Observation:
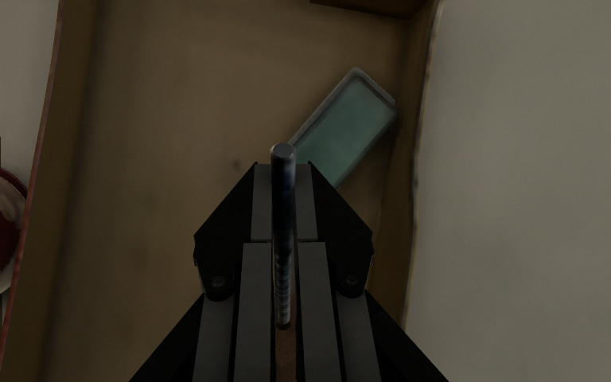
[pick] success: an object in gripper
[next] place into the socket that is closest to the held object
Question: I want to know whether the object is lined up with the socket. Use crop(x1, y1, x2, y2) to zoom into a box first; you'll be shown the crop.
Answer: crop(210, 260, 330, 380)
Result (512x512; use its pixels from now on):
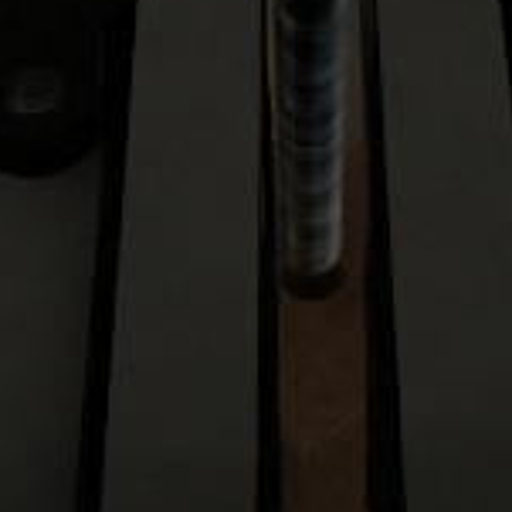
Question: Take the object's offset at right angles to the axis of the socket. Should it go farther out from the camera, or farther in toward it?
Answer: Farther out from the camera, 8 mm.
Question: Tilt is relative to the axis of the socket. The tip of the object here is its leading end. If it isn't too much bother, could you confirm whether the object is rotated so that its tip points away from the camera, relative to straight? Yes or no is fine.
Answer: Yes
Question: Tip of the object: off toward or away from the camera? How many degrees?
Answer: Away, 21°
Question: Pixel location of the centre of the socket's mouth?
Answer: (312, 275)
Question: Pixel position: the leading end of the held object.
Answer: (310, 248)
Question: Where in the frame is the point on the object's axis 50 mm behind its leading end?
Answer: (310, 69)
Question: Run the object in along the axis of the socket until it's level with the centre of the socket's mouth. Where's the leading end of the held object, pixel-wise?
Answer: (309, 320)
